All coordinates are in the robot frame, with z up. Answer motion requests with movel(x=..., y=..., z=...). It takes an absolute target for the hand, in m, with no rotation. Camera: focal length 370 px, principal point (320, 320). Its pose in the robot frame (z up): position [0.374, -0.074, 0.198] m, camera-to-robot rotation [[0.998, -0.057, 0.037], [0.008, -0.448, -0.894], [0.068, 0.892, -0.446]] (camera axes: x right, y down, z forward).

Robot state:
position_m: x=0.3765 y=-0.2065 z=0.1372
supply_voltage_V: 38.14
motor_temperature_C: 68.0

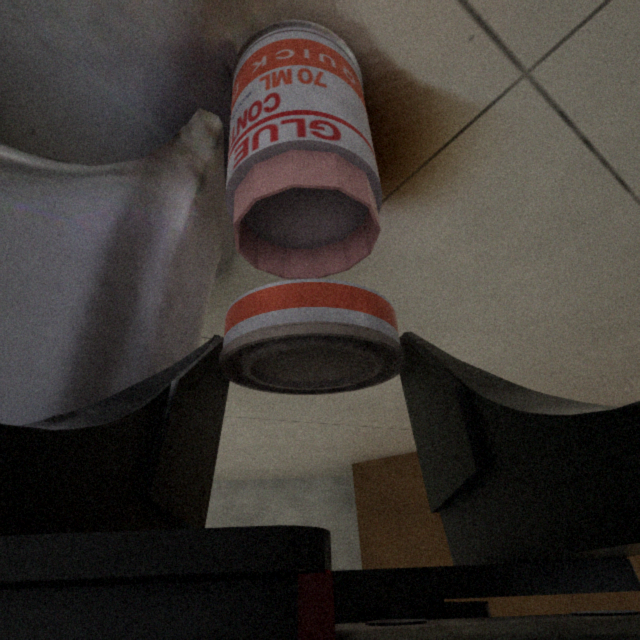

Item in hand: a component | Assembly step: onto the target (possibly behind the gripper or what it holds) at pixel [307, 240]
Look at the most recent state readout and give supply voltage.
38.14 V
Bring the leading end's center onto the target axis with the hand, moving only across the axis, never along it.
movel(x=0.3767, y=-0.1950, z=0.1372)
